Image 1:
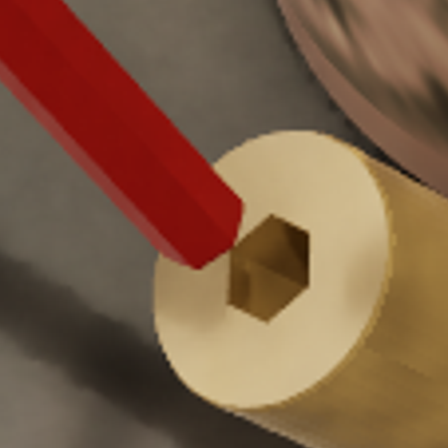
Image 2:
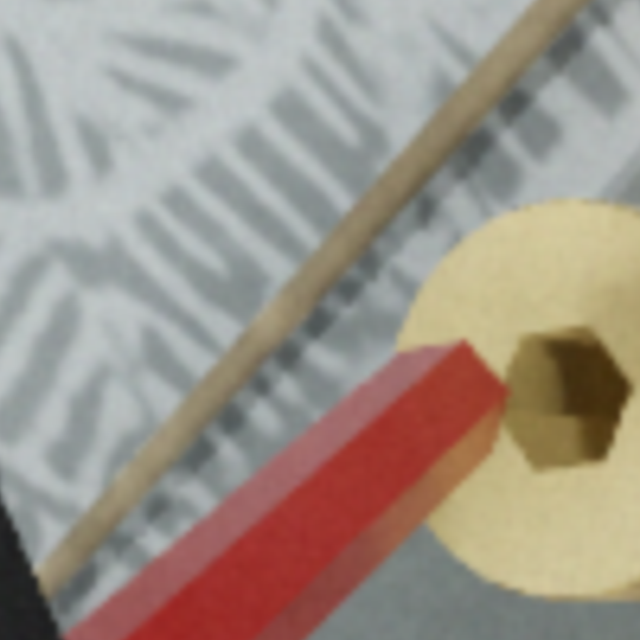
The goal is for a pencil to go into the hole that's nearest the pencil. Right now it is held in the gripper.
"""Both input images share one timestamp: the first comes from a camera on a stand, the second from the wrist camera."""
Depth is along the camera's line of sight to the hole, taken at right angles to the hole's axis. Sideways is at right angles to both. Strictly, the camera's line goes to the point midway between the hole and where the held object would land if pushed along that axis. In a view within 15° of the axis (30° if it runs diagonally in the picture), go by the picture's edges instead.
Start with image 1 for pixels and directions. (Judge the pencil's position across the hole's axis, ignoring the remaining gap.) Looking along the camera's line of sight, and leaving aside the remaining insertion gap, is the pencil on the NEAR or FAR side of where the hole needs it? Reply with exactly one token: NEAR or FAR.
NEAR

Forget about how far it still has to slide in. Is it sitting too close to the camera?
Yes

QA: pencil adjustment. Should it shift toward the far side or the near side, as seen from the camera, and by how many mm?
Far side, 2 mm

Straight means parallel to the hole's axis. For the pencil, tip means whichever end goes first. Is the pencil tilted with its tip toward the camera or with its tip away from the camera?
It's tilted 11.4° with its tip toward the camera.

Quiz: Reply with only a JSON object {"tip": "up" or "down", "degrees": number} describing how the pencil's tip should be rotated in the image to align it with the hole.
{"tip": "up", "degrees": 17.1}

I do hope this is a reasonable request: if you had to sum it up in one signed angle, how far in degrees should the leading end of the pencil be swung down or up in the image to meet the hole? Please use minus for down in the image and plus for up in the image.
+17.1°
